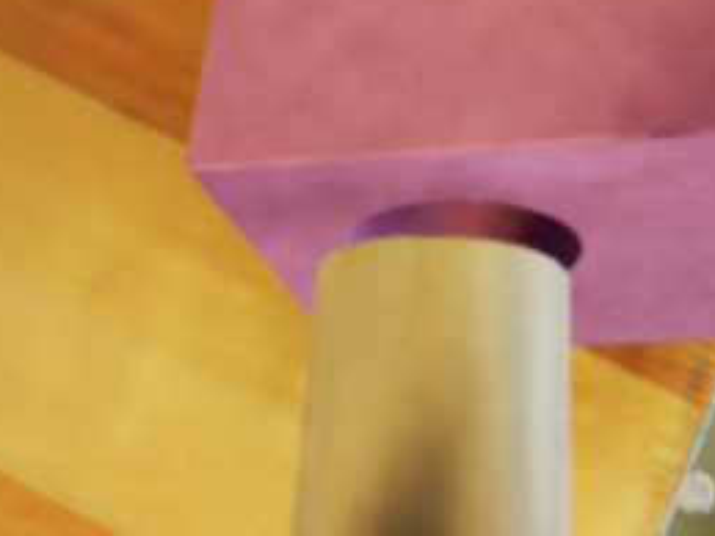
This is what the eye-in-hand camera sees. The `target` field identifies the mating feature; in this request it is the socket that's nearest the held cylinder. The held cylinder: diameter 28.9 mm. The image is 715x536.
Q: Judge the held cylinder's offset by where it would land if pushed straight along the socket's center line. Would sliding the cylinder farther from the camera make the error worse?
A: No

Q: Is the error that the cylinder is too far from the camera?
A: No

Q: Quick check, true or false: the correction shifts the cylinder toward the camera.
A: False

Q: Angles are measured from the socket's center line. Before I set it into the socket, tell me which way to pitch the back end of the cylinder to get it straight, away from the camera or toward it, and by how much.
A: Toward the camera by 5.2°

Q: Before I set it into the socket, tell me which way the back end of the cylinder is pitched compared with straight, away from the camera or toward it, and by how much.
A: Away from the camera by 5.2°

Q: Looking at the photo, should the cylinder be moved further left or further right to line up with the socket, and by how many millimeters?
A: Further right, 2 mm

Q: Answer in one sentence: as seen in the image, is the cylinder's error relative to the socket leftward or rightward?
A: Its error is leftward.
